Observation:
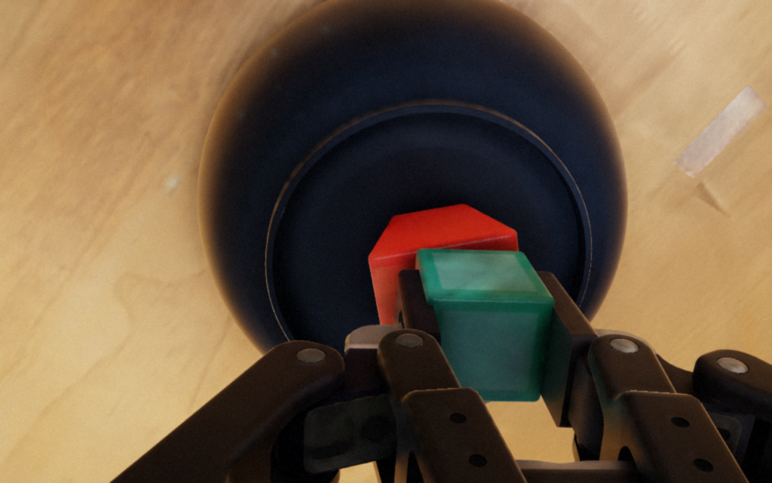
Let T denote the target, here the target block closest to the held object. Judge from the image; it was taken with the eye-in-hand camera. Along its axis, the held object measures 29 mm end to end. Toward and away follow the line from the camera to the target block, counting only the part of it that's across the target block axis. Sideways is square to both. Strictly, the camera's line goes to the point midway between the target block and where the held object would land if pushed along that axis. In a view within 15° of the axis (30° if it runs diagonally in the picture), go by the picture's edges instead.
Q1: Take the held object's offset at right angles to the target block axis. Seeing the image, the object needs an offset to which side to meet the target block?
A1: The left
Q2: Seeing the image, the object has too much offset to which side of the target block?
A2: The right
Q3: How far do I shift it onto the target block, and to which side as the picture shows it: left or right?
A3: 5 mm to the left
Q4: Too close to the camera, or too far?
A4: Too close.
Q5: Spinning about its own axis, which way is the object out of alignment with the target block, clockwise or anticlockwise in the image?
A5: It's out clockwise.
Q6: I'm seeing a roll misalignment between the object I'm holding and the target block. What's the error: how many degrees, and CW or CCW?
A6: 12° CW
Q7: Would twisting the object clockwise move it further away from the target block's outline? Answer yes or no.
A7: Yes
